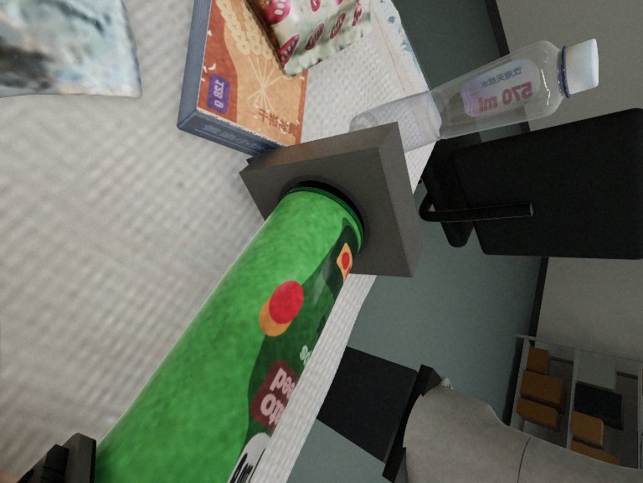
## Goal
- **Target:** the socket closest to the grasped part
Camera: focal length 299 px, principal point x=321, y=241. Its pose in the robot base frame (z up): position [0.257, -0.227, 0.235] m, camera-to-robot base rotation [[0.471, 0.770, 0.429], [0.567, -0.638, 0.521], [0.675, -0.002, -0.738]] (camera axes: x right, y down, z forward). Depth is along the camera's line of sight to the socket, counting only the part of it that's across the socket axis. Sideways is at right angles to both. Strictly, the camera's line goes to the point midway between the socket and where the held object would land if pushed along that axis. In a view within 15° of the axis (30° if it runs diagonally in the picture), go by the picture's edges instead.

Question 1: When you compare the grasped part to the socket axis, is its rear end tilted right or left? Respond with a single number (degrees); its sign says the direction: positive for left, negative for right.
-3.5
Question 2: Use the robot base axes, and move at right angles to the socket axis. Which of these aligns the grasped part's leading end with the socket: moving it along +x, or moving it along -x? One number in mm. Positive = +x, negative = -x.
0.1
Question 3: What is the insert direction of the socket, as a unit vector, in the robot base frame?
[0.00, 0.98, -0.20]
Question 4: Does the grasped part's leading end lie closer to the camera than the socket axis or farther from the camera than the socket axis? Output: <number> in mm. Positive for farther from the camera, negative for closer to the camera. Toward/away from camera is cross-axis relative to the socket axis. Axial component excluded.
-1.4
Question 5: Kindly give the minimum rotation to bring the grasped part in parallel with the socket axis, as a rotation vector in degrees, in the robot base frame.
[-2, -1, -5]
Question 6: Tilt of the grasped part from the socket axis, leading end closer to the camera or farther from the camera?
Closer
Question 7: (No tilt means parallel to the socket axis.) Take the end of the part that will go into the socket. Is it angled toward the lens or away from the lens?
Toward the lens
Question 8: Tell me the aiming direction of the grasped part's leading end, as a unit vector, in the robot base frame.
[-0.09, 0.98, -0.17]
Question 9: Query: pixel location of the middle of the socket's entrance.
x=321, y=221
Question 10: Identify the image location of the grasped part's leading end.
x=320, y=224
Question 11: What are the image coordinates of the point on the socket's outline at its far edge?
x=305, y=244
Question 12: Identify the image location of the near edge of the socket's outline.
x=342, y=192
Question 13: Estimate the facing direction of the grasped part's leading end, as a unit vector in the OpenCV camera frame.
[0.40, -0.70, 0.60]
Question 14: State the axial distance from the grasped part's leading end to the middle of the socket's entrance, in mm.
4.3 mm
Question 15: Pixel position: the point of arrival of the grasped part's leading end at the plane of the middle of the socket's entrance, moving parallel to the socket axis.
x=323, y=220
